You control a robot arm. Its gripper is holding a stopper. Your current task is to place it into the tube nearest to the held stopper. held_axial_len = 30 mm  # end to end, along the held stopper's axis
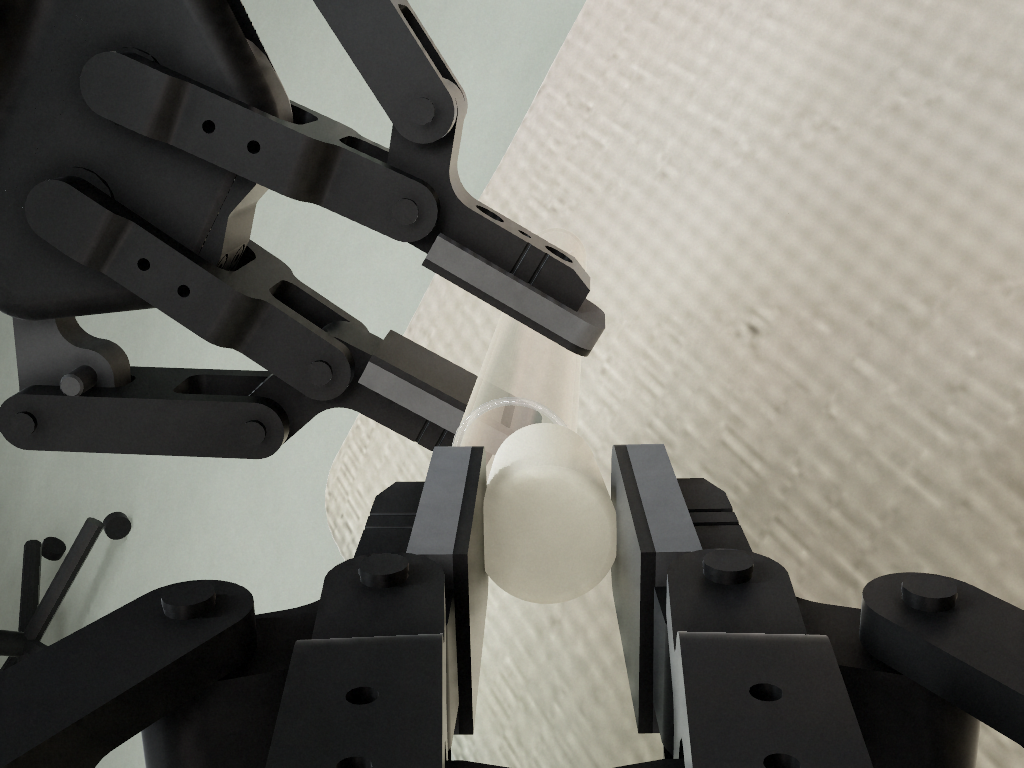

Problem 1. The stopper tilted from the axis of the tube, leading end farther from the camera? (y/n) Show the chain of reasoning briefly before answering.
Leading end at (544, 471)
30 mm back along its center line: (547, 538)
If it were straight, that would be at (533, 549)
The difference has a component of 12.3 px closer to the camera
At about 7.05 px/mm, that's 12.3 / 7.05 = 1.7 mm
Its rear end leans asin(1.7 / 30) = 3° that way, so its leading end points farther from the camera
Answer: Yes
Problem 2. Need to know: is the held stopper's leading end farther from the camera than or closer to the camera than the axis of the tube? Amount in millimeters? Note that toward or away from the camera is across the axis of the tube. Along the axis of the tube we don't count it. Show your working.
Leading end at (544, 471), tube at (513, 458)
Gap along the axis ≈ 7.0 mm
Pushed straight in, it lands at (546, 457)
Its miss has a component of 7.3 px closer to the camera
Scale that way ≈ 5.86 px/mm
Offset = 7.3 / 5.86 = 1.2 mm
Answer: 1.2 mm closer
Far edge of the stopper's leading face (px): (535, 521)
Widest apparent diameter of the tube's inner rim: 109 px
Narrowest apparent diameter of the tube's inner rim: 102 px
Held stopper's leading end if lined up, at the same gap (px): (510, 473)
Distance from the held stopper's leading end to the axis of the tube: 5.3 mm
